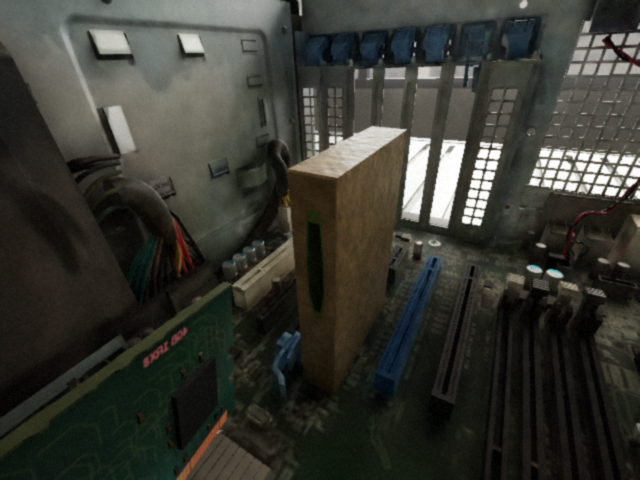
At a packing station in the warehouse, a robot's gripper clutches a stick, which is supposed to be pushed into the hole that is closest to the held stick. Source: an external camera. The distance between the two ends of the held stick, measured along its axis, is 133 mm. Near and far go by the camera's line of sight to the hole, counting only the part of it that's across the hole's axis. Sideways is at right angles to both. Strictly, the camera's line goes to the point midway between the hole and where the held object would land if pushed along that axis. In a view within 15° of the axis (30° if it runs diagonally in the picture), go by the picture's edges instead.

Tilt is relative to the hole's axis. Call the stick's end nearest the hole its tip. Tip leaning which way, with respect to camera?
Away from the camera.
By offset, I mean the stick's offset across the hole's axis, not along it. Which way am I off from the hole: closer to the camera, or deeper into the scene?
Closer to the camera.
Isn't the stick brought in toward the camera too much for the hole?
Yes
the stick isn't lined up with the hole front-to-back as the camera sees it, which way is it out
forward, toward the camera
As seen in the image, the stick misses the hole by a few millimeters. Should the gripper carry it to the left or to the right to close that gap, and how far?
To the right, 1.9 mm
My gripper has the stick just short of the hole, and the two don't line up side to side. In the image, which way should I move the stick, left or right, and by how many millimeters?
Right, 1.9 mm
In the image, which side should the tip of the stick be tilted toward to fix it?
Right
